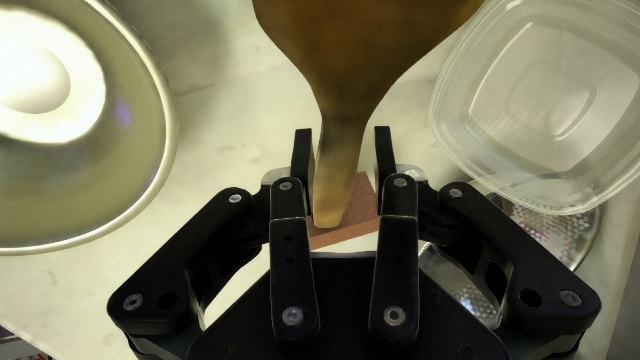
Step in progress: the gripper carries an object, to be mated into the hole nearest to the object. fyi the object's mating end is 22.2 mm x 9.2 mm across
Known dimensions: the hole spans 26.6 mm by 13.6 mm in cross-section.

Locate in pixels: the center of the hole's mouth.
(327, 215)

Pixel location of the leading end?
(326, 222)

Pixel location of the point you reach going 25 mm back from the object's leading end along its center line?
(327, 214)

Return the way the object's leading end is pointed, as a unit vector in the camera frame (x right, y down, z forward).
[-0.03, 0.34, 0.94]

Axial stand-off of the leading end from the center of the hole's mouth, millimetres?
2.1 mm

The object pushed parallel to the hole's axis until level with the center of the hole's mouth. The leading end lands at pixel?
(326, 223)

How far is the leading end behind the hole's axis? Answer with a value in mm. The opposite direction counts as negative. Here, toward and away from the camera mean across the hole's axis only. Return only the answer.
-7.1

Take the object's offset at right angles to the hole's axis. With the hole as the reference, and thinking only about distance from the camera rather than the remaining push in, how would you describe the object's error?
Closer to the camera than the target

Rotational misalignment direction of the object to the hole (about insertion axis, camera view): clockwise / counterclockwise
clockwise

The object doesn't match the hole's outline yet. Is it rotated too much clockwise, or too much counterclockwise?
It's rotated too much clockwise.

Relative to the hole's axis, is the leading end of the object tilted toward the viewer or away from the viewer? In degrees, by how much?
9 deg away

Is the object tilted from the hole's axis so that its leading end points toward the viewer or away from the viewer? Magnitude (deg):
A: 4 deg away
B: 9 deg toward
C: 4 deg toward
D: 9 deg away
D
